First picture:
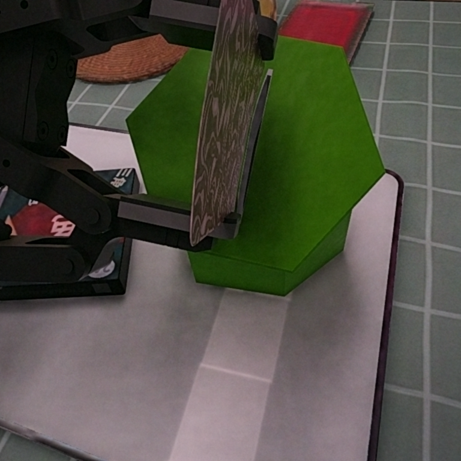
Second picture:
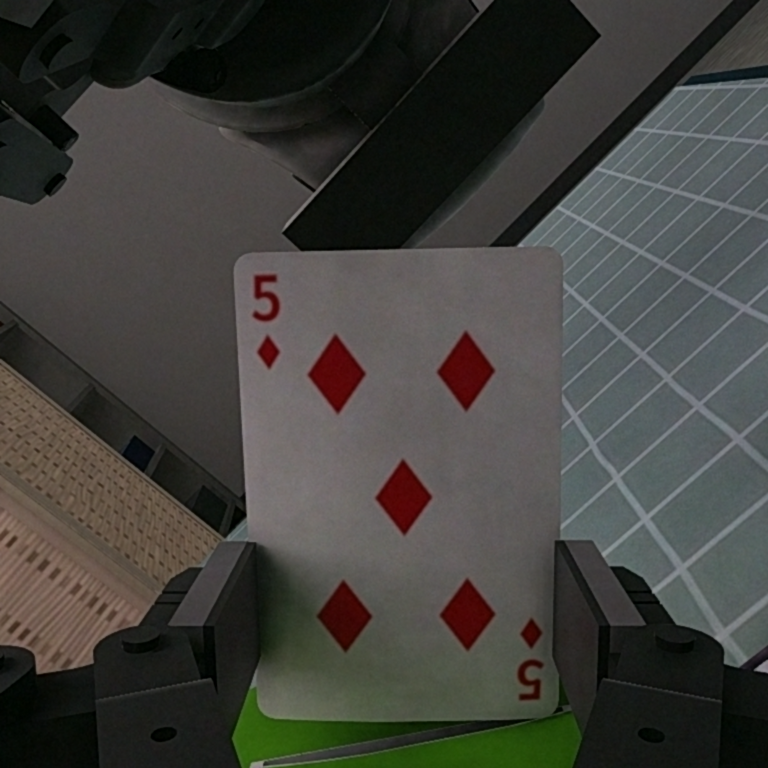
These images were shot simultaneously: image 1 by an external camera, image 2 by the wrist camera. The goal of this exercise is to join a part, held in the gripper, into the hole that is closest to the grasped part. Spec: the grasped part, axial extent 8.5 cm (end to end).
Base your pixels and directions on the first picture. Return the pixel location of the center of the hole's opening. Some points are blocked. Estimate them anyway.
(251, 145)
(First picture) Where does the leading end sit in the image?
(247, 141)
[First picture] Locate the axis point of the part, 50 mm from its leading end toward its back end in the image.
(231, 123)
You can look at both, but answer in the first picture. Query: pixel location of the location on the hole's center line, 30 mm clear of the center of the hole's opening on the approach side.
(249, 120)
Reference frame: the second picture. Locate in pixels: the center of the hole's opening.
(411, 739)
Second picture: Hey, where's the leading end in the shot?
(407, 719)
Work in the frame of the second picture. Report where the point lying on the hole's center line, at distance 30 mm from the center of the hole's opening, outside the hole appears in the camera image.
(378, 590)
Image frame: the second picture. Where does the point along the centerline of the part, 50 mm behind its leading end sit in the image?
(402, 455)
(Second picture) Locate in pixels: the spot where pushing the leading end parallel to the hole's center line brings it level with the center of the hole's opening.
(412, 744)
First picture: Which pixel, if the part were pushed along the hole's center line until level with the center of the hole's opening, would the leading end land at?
(247, 144)
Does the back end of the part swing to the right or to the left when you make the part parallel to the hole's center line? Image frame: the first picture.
right
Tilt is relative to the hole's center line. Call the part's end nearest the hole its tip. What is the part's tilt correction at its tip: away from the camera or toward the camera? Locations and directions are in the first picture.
The tip needs 10° toward the camera.
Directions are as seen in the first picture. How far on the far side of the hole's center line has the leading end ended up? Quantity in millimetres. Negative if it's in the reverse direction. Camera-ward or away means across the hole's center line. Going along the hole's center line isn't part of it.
0.4
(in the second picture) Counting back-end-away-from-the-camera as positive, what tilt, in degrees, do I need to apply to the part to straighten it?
2 degrees
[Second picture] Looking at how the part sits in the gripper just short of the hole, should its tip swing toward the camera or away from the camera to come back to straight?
Its tip should swing 2° toward the camera.
